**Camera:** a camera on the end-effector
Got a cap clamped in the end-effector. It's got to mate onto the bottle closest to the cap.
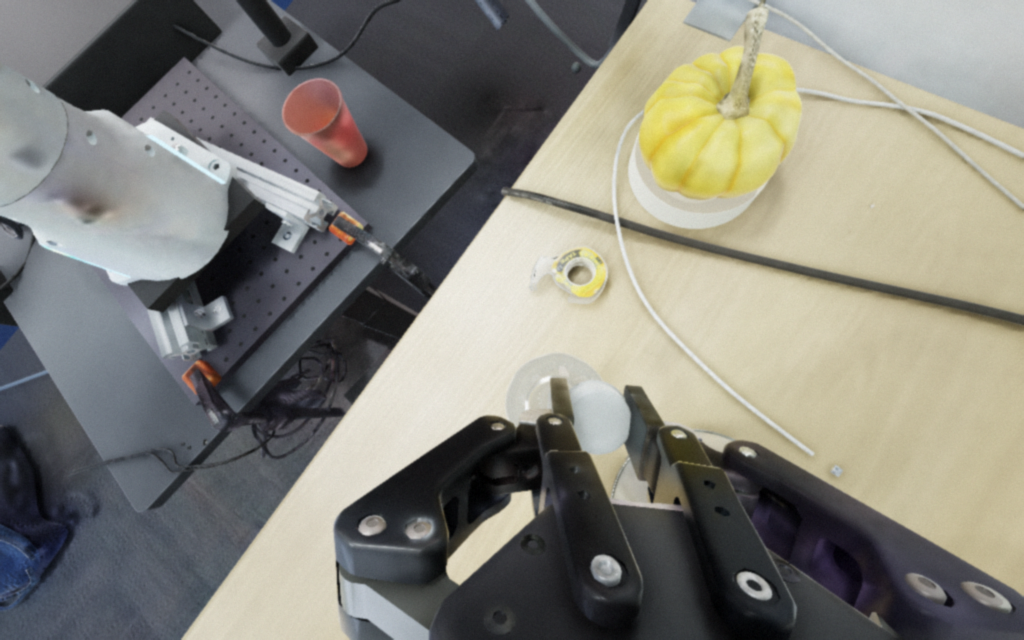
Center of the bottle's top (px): (554, 406)
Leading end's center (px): (593, 413)
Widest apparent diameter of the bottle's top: 52 px
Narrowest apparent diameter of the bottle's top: 50 px
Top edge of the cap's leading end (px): (593, 379)
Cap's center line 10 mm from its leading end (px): (597, 420)
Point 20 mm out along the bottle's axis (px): (553, 407)
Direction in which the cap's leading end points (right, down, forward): [0.06, -0.05, 1.00]
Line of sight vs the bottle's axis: 2 deg

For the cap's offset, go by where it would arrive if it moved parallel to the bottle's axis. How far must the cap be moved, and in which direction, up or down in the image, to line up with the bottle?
2.4 mm up

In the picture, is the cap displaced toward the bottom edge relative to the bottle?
Yes

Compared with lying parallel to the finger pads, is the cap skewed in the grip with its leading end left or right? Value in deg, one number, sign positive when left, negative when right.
0

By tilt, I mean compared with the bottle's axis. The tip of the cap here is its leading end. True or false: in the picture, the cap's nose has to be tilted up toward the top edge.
False

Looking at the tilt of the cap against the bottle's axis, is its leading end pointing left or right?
Left
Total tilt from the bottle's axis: 15 deg
